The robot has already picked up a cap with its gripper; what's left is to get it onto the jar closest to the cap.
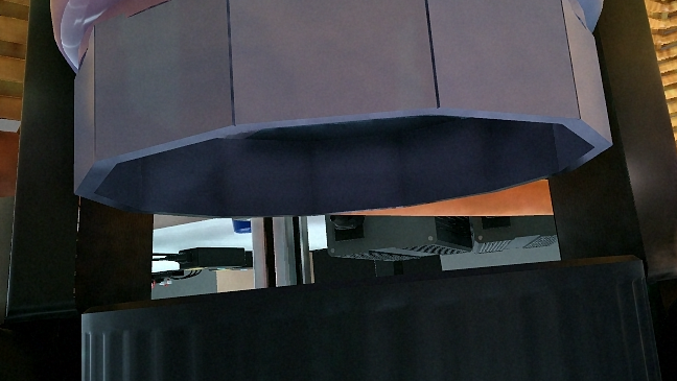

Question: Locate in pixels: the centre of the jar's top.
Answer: (352, 182)

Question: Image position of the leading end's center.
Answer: (369, 281)

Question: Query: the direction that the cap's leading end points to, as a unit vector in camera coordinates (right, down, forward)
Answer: [-0.09, -0.98, 0.19]

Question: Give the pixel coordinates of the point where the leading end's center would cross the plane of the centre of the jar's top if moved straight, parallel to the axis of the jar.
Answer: (361, 195)

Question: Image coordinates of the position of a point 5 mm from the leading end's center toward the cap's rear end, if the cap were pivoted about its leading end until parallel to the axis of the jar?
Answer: (374, 332)

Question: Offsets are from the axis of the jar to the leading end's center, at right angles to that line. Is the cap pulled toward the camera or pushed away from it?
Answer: pushed

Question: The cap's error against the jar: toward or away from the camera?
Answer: Away

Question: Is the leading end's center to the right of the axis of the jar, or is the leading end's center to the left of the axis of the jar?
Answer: right

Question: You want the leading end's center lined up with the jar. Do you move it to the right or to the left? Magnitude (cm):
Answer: left, 0.07 cm

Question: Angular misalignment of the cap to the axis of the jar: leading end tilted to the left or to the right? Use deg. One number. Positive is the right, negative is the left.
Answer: 1

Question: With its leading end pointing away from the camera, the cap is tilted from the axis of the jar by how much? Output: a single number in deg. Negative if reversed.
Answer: -1
